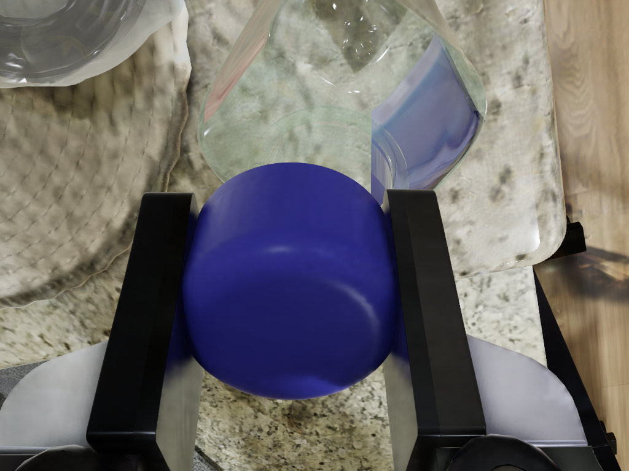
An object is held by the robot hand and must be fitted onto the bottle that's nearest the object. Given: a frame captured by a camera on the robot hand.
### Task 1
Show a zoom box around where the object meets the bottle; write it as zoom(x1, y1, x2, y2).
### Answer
zoom(170, 70, 480, 380)
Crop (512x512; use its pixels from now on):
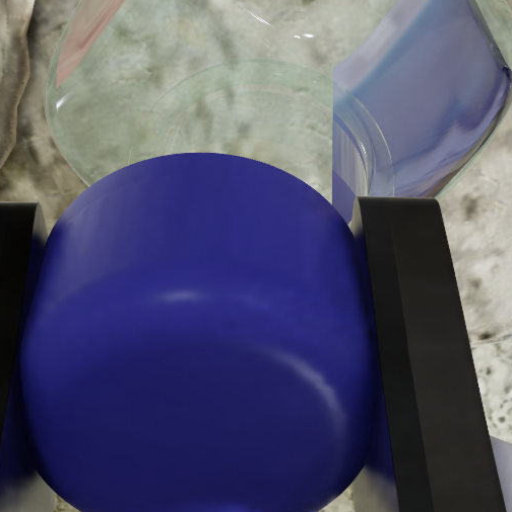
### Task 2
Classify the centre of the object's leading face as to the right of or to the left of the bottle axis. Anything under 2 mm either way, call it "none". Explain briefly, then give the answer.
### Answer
Leading end at (202, 292), bottle at (249, 250)
Gap along the axis ≈ 9.4 mm
Pushed straight on, it lands at (213, 244)
Its miss has a component of 35.8 px to the left
Scale that way ≈ 9.48 px/mm
Offset = 35.8 / 9.48 = 3.8 mm
Answer: Left
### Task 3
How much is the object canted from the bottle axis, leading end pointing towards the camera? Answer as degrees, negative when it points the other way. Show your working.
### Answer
Leading end at (202, 292)
20 mm back along its center line: (198, 446)
If it were straight, that would be at (170, 431)
The difference has a component of 10.8 px further from the camera
At about 9.43 px/mm, that's 10.8 / 9.43 = 1.1 mm
Its rear end leans asin(1.1 / 20) = 3° that way, so its leading end points nearer to the camera
Answer: 3
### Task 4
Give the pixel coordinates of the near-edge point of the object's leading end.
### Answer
(229, 152)
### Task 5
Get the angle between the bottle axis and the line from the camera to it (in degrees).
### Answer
31°
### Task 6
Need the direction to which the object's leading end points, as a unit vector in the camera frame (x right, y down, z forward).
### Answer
[-0.01, -0.59, 0.81]
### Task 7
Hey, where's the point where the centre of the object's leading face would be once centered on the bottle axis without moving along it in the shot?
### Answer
(241, 298)
